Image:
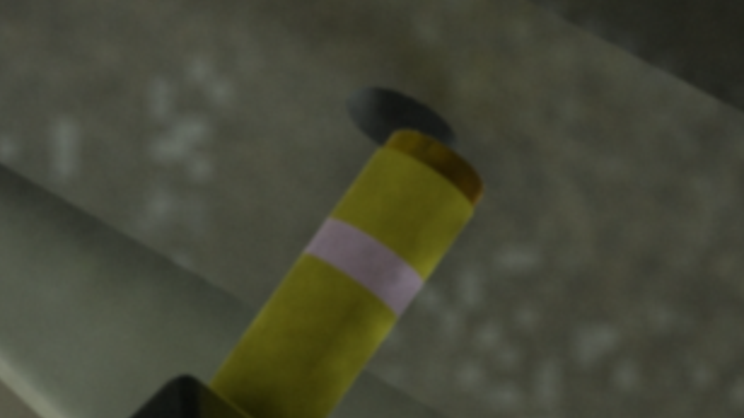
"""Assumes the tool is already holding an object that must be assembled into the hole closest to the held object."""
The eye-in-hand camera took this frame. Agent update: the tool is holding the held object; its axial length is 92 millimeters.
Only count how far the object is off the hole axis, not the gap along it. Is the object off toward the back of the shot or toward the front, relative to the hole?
Toward the front
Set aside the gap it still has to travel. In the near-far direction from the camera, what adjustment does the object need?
Move it farther from the camera.
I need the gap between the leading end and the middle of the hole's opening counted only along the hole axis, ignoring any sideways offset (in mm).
4.4 mm
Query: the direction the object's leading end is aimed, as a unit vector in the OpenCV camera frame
[0.59, -0.81, 0.05]
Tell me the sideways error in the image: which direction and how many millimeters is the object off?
Right, 3.8 mm
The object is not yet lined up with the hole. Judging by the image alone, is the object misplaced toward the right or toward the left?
Toward the right
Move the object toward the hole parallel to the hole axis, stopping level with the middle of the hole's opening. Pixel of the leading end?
[467, 109]
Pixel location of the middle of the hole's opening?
[400, 125]
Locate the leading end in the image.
[441, 158]
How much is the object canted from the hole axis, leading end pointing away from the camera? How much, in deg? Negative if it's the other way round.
-10.6
